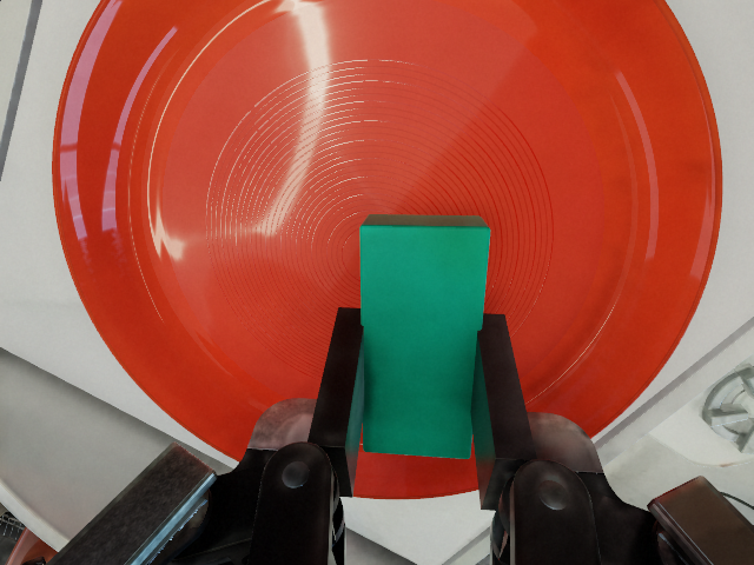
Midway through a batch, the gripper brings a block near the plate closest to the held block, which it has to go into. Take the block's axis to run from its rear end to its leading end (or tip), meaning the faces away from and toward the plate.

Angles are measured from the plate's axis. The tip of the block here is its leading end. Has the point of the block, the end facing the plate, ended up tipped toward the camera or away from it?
Away from it
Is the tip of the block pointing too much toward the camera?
No
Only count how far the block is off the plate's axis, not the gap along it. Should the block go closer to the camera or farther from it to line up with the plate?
Closer
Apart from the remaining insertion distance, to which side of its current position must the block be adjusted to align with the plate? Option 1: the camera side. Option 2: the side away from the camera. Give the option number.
1
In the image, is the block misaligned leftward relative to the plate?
No
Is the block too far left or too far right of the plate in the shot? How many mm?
Right, 16.6 mm
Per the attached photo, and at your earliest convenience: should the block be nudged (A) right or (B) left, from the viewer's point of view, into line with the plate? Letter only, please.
B
